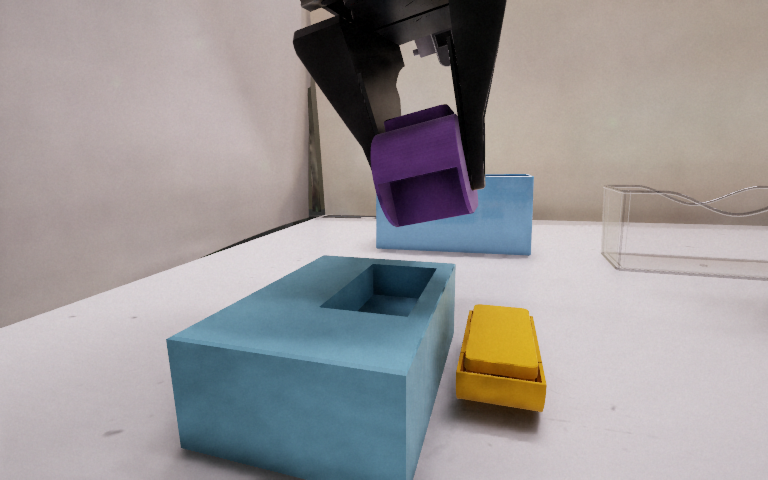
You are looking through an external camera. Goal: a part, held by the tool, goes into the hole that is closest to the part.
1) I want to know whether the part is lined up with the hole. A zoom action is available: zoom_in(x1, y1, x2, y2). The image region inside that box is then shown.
zoom_in(250, 40, 610, 400)
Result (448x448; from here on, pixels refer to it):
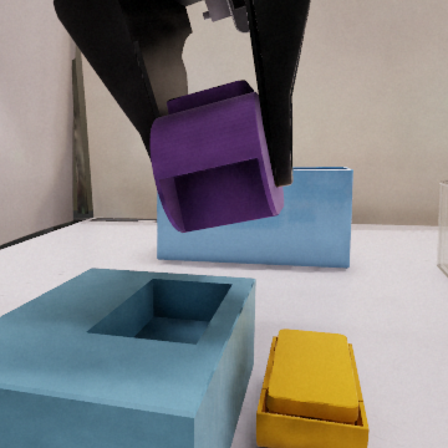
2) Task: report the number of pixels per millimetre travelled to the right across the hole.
2.7
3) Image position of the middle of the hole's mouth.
[170, 304]
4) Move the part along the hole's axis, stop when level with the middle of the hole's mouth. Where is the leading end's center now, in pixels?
[234, 307]
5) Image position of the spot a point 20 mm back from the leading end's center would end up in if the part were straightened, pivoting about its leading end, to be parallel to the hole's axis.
[236, 161]
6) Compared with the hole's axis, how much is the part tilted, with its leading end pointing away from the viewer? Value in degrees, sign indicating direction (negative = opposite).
-4
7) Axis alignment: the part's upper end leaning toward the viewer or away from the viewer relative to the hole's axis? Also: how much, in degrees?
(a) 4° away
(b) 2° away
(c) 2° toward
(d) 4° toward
a
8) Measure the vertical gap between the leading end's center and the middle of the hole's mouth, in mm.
32.4
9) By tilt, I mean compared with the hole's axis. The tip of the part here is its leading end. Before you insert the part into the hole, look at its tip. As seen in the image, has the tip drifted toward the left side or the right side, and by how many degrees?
The right side, 12 degrees
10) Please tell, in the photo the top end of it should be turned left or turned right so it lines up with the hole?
right
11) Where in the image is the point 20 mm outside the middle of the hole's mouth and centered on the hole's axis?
[169, 252]
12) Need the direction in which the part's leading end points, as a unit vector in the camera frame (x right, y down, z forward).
[0.21, 0.97, 0.12]
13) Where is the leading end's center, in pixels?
[235, 219]
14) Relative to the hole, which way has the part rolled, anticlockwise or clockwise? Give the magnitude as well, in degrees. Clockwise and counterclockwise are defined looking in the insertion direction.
0°
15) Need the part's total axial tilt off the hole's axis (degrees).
12
